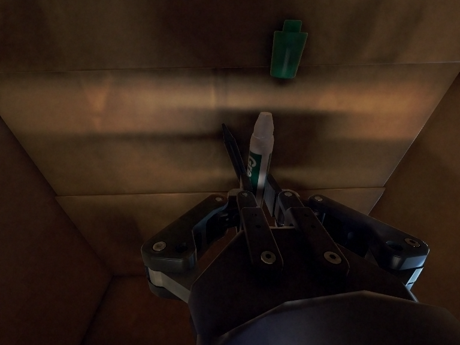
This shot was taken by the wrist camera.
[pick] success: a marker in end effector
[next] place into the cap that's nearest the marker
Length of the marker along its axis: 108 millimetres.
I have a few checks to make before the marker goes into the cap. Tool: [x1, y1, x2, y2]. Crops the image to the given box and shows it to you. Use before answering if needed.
[200, 40, 330, 170]
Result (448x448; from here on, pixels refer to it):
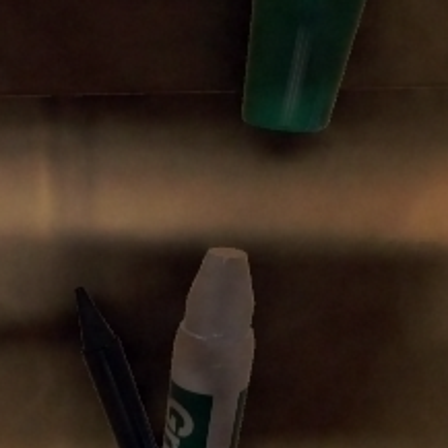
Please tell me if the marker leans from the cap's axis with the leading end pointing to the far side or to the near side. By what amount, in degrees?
6 degrees to the far side
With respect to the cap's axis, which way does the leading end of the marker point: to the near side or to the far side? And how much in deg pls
6 degrees to the far side
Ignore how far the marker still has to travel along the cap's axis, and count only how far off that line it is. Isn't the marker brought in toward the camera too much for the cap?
Yes
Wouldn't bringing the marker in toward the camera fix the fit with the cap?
No
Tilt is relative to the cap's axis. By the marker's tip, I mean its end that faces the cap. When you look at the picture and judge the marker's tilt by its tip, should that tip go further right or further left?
The tip should go further right.
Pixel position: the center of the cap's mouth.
(284, 122)
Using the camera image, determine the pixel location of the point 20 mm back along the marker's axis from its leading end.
(214, 342)
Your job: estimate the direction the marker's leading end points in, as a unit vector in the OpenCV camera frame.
[0.04, -0.84, -0.53]
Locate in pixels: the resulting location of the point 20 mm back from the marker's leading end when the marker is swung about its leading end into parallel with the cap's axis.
(212, 338)
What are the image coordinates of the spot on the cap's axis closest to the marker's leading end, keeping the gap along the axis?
(259, 245)
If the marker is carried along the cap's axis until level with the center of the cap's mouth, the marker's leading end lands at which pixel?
(248, 125)
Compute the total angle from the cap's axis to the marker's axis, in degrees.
6
